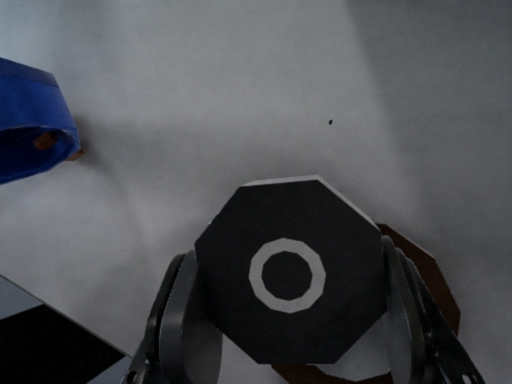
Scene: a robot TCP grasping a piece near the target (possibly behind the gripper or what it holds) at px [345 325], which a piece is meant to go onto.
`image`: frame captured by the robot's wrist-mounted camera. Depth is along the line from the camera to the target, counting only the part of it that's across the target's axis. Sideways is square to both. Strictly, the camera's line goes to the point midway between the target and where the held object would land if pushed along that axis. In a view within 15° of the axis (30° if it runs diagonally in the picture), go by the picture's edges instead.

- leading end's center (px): [292, 252]
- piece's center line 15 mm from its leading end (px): [289, 263]
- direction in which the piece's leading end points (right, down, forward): [0.17, -0.10, 0.98]
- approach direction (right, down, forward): [0.31, -0.05, 0.95]
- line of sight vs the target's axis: 23 degrees
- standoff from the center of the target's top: 7.8 mm
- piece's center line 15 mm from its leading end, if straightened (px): [283, 261]
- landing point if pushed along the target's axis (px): [296, 248]
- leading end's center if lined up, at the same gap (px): [344, 333]
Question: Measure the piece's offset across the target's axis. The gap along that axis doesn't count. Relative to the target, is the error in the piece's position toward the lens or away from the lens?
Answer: Toward the lens
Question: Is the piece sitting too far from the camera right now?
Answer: No
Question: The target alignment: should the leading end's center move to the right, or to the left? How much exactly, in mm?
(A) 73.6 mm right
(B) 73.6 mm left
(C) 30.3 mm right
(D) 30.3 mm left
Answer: C
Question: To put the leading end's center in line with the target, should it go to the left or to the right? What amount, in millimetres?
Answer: right, 30.3 mm
